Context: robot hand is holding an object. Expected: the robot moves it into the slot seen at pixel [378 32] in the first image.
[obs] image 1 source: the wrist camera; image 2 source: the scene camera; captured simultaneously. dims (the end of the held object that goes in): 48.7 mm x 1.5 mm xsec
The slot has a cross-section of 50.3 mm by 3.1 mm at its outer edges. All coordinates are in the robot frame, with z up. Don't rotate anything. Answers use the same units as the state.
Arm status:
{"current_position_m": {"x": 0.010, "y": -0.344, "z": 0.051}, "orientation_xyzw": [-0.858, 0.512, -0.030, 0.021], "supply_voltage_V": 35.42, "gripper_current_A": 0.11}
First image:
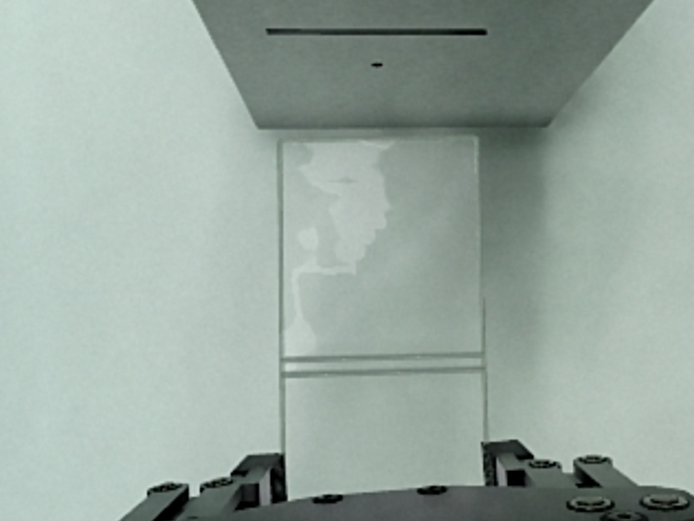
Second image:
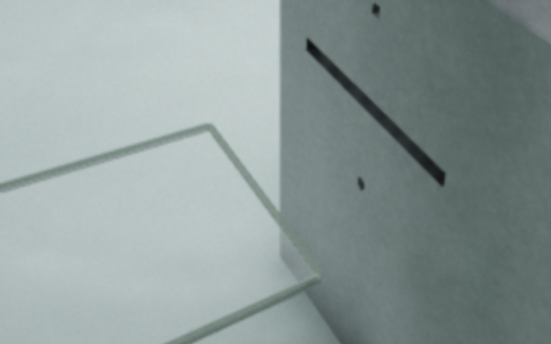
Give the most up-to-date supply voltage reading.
35.42 V
